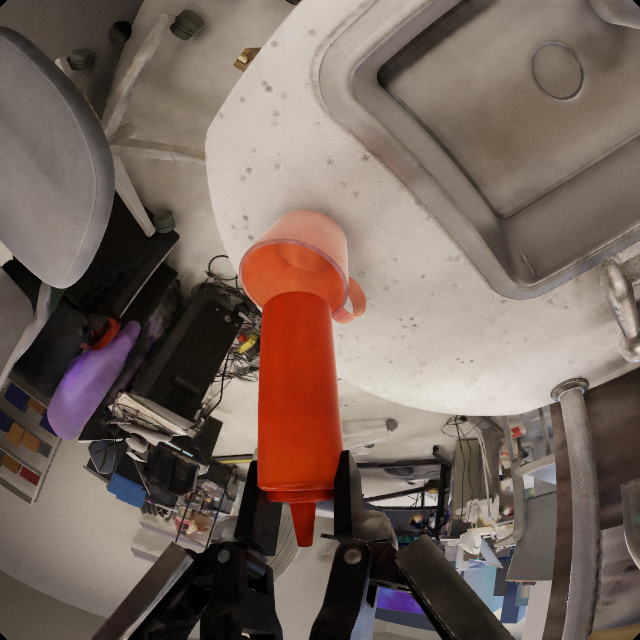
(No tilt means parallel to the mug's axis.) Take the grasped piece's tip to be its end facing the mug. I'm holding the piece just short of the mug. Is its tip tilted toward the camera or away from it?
Toward the camera.

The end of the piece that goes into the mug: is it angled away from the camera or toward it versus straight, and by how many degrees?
Toward the camera, 3°

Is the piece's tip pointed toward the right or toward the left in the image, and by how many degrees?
Toward the left, 16°

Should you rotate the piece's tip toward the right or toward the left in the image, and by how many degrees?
Toward the right, 16°

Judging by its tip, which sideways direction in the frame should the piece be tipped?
Right

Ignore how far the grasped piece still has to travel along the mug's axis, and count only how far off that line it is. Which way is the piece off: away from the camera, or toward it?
away

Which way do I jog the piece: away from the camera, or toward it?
toward

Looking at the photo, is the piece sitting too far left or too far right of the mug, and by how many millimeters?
Too far right, 6.1 mm
